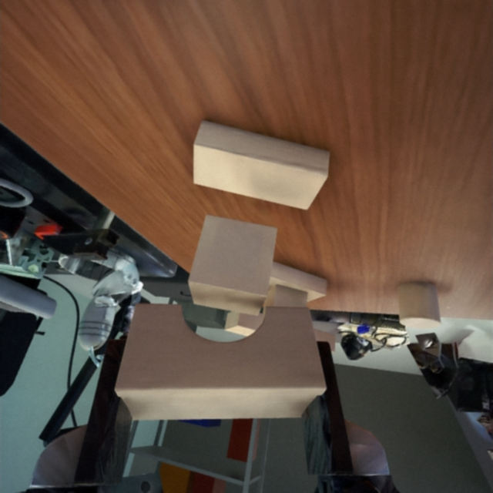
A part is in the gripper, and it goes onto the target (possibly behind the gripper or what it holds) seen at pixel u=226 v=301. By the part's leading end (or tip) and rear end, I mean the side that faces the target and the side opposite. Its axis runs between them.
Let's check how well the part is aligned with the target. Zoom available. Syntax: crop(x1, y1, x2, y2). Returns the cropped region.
crop(120, 263, 350, 493)
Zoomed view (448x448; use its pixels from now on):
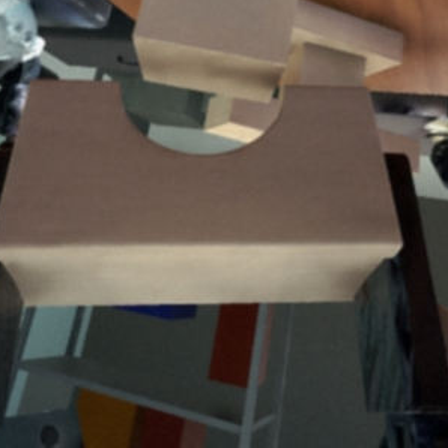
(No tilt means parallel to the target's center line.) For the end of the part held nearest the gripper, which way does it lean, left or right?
right
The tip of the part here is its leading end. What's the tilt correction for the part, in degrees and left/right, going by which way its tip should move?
10° right
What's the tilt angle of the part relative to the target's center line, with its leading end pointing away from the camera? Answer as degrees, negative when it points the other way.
18
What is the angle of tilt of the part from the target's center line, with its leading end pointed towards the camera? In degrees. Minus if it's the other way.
-18
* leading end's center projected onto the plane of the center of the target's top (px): (210, 75)
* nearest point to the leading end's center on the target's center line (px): (197, 121)
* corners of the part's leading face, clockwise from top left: (28, 77), (370, 85), (336, 158), (50, 155)
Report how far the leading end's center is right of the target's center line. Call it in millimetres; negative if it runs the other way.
0.5
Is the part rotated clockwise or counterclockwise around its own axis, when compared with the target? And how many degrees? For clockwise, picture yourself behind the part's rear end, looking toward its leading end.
0°
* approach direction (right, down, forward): [0.17, -0.88, 0.44]
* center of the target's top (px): (207, 75)
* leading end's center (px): (200, 122)
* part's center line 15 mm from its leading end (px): (199, 197)
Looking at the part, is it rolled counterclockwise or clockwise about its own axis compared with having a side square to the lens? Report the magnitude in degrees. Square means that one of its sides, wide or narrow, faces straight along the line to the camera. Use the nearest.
2° clockwise
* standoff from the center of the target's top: 9.6 mm
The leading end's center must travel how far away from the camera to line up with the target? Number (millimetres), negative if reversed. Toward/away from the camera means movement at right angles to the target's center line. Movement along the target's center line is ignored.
0.2
